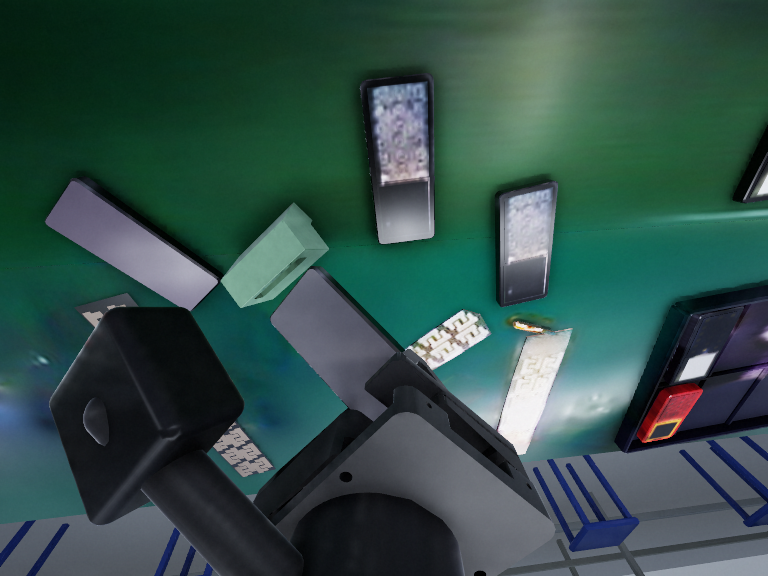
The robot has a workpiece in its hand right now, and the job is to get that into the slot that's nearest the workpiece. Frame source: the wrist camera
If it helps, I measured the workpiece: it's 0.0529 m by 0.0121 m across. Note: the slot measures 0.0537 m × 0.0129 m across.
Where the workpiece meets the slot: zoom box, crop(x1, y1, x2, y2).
crop(170, 190, 410, 430)
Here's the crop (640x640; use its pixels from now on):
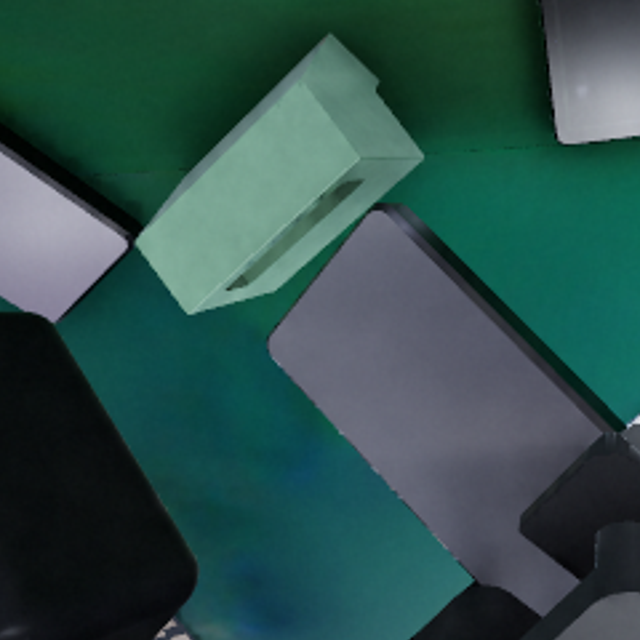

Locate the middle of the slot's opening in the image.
[293, 236]

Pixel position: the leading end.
[327, 270]

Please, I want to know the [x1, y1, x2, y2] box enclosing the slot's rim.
[221, 179, 366, 292]

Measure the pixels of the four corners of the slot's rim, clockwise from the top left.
[221, 292], [344, 180], [366, 179], [248, 285]

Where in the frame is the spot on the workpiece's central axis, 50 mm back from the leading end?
[459, 409]

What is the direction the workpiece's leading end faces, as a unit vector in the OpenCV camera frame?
[-0.71, -0.69, 0.17]

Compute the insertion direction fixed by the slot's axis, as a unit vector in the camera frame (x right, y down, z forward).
[-0.61, -0.79, 0.04]

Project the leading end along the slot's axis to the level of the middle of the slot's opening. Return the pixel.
[279, 207]

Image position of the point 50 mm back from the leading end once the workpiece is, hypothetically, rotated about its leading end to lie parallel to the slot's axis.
[442, 425]

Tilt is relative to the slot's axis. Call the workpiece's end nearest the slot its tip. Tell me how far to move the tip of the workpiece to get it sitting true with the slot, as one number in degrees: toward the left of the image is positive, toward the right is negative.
-6°

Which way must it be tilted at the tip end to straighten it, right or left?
right

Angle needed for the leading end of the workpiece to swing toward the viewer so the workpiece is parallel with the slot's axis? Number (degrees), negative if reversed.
9

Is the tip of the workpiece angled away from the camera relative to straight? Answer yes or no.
yes

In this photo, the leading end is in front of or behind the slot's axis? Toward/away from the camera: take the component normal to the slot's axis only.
in front

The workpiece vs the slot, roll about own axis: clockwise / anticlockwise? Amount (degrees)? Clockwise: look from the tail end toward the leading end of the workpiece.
clockwise, 1 deg
